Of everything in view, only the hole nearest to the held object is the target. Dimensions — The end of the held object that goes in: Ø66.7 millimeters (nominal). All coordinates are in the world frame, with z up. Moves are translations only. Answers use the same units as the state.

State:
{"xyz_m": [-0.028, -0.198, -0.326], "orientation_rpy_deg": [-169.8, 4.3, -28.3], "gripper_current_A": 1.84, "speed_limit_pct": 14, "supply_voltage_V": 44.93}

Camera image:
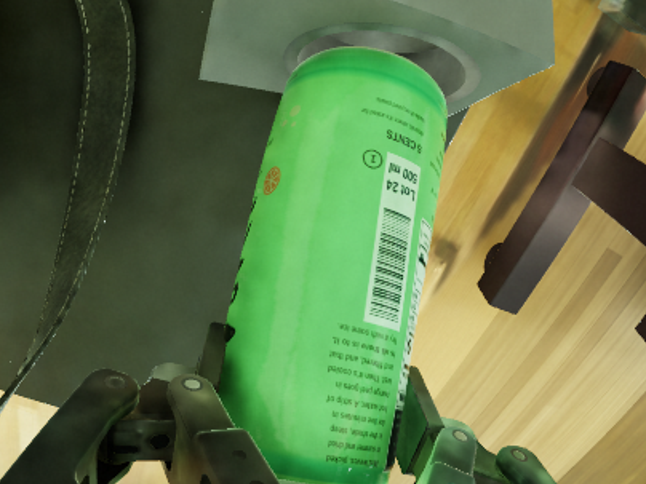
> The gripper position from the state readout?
[-0.028, -0.198, -0.326]
